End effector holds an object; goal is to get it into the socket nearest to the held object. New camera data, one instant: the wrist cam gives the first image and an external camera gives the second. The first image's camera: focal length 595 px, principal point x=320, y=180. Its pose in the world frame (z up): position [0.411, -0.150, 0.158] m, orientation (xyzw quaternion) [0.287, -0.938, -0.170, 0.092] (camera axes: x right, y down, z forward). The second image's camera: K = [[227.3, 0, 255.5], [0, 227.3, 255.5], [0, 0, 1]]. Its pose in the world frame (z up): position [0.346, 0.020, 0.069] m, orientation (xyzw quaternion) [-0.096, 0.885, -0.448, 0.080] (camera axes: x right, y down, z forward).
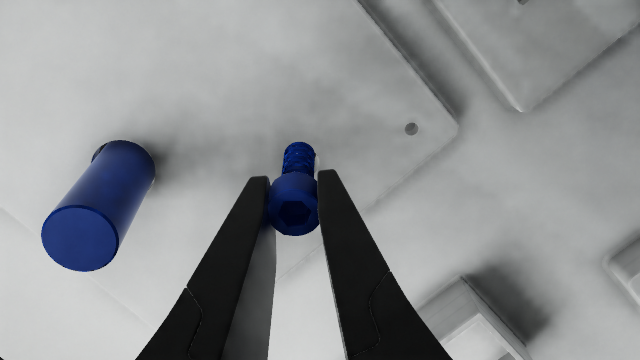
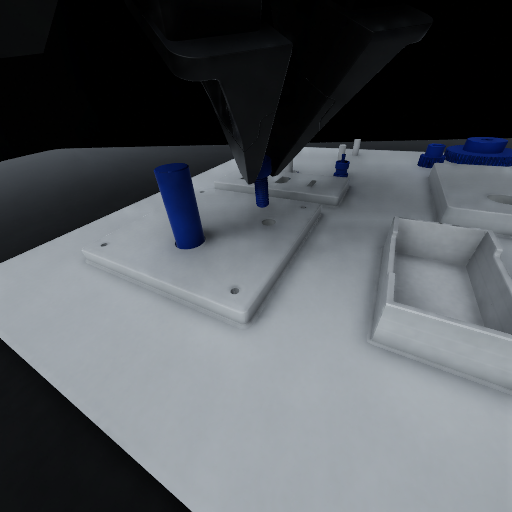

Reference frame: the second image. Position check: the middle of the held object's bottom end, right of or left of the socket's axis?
Left

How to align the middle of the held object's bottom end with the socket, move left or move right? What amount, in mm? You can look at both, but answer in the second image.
Right, 3.5 mm

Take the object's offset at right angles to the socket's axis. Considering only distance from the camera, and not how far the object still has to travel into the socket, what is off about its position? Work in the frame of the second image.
It is too far from the camera

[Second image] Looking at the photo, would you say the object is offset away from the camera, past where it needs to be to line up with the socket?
Yes

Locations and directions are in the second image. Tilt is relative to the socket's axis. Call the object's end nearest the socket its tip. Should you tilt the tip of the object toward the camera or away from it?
toward

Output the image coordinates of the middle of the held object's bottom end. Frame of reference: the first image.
x=299, y=154

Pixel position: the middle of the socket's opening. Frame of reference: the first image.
x=303, y=163

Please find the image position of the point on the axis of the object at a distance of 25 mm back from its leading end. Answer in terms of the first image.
x=295, y=205

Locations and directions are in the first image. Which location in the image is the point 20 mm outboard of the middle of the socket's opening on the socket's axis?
x=306, y=190

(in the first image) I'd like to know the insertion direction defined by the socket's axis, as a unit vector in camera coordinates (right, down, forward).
[-0.07, -0.37, 0.93]

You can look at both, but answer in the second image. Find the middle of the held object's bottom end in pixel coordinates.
x=262, y=204

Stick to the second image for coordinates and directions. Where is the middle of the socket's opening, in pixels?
x=268, y=221

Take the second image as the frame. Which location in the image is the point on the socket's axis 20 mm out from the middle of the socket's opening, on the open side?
x=268, y=191

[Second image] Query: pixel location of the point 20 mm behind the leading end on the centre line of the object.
x=260, y=173

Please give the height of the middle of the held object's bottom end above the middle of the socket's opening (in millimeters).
10.0 mm

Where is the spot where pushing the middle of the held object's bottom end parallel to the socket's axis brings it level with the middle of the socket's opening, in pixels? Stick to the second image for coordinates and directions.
x=263, y=218

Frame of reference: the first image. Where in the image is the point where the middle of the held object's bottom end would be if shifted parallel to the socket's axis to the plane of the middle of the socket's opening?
x=298, y=142

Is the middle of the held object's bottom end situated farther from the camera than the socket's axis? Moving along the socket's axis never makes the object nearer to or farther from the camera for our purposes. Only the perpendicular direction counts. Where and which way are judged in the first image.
No
